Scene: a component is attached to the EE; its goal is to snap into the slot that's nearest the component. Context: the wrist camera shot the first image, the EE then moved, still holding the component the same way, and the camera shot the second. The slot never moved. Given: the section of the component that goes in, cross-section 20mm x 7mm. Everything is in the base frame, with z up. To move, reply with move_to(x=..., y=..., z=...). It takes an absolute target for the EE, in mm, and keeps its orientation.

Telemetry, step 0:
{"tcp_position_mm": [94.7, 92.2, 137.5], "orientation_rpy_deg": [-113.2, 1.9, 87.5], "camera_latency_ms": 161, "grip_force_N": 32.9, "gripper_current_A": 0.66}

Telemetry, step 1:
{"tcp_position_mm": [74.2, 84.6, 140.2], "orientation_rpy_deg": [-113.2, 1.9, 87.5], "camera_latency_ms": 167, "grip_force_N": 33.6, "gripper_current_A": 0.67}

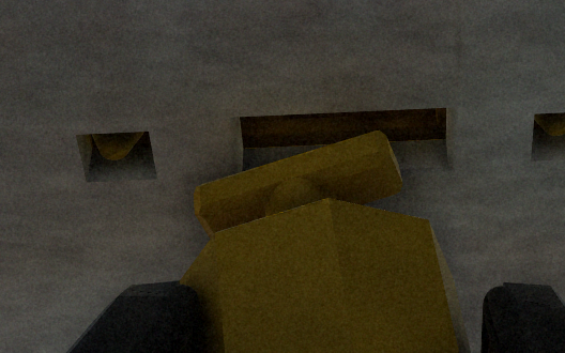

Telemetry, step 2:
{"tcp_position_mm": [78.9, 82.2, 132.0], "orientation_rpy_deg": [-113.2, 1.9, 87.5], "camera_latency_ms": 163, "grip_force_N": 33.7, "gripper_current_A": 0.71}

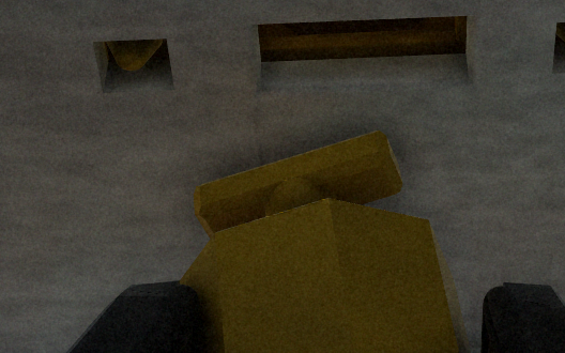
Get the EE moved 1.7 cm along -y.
move_to(x=78.9, y=65.2, z=132.0)
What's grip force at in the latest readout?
33.7 N
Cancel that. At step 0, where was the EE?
[94.7, 92.2, 137.5]
